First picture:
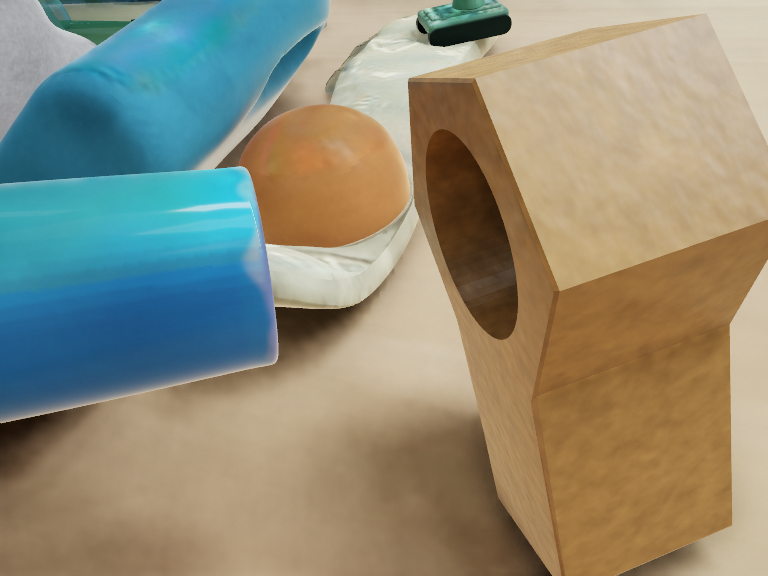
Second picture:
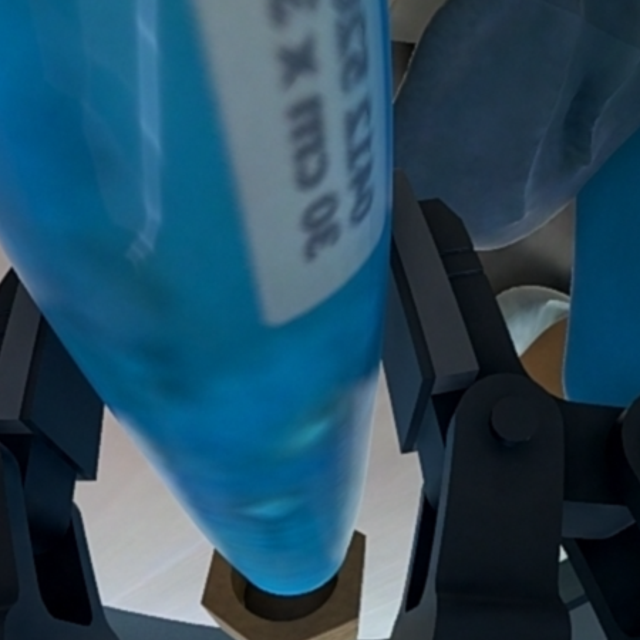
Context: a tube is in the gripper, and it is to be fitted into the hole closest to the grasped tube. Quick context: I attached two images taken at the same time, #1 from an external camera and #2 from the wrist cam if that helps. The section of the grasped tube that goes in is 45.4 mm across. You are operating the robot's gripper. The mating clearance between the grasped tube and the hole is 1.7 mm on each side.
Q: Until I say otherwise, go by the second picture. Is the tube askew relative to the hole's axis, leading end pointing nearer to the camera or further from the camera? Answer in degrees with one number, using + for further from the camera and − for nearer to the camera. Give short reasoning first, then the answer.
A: Leading end at (290, 540)
50 mm back along its center line: (280, 501)
If it were straight, that would be at (273, 476)
The difference has a component of 24.9 px nearer to the camera
At about 2.84 px/mm, that's 24.9 / 2.84 = 8.8 mm
Its back end leans asin(8.8 / 50) = 10° that way, so its leading end points further from the camera
=> 10
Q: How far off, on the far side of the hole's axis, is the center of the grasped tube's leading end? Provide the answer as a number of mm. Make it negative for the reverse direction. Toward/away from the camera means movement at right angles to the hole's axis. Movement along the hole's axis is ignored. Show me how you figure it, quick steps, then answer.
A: The second picture: leading end at (290, 540), hole at (284, 571)
The first picture: leading end at (262, 265), hole at (466, 236)
Let g be the gap along the axis, d the offset away from the second picture's camera, and s the offset to the right in the second picture
s ≈ 5.9 mm
In the second picture it looks 10.8 mm out along the axis: 0.36 g + 0.93 d - 0.03 s = 10.8
In the first picture it looks 43.9 mm out along the axis: 0.95 g + 0.13 d + 0.27 s = 43.9
Solving: g = 45.3 mm, d = -5.7 mm
=> -5.7
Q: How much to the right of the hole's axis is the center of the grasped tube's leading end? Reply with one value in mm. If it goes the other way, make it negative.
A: 5.9
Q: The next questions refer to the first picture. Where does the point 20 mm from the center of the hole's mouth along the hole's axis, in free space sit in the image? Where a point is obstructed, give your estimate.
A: (383, 263)
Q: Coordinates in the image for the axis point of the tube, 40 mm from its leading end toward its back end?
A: (64, 294)
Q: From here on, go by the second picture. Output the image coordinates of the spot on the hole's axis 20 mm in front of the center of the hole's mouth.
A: (279, 555)
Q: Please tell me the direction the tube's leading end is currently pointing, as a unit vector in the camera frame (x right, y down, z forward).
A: [0.22, 0.67, 0.71]
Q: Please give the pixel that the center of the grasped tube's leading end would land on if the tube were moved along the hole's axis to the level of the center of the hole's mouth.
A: (300, 578)
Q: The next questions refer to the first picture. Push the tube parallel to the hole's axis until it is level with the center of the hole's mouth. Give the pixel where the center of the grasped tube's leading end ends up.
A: (453, 206)
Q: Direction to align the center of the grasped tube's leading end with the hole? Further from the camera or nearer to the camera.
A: Nearer
